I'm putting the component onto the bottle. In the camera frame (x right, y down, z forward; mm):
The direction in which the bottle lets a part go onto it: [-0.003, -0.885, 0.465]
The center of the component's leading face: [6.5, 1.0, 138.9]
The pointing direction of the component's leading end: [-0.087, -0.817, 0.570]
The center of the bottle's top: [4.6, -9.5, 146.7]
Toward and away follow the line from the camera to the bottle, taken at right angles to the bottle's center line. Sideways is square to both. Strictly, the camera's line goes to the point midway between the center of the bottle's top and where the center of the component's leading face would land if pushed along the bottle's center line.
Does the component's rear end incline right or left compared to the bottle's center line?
right

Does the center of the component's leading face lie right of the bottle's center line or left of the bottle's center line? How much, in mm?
right, 1.9 mm

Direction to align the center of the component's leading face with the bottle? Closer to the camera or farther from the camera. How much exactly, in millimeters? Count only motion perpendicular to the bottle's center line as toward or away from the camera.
farther, 1.9 mm

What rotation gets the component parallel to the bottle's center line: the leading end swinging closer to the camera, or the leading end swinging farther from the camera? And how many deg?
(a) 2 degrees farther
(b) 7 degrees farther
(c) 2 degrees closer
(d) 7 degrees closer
d
